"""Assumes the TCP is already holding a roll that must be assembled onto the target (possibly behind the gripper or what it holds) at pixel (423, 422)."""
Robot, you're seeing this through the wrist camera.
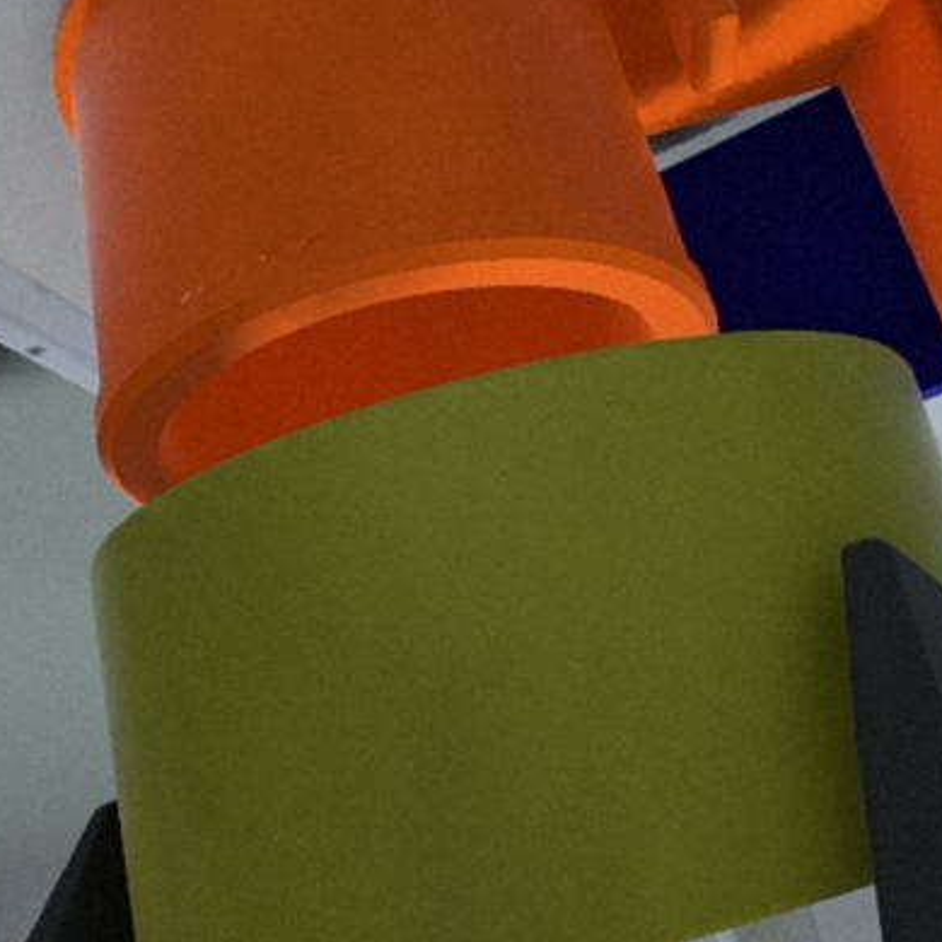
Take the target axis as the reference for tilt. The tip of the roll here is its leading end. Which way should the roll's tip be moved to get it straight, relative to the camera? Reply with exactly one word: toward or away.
away
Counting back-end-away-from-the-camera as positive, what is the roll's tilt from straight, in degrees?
7 degrees
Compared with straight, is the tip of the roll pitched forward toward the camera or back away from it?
The tip is pitched forward toward the camera.
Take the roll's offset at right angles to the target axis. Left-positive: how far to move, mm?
8.3 mm
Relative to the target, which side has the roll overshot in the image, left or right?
Right
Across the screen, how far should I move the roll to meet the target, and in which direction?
8.3 mm to the left
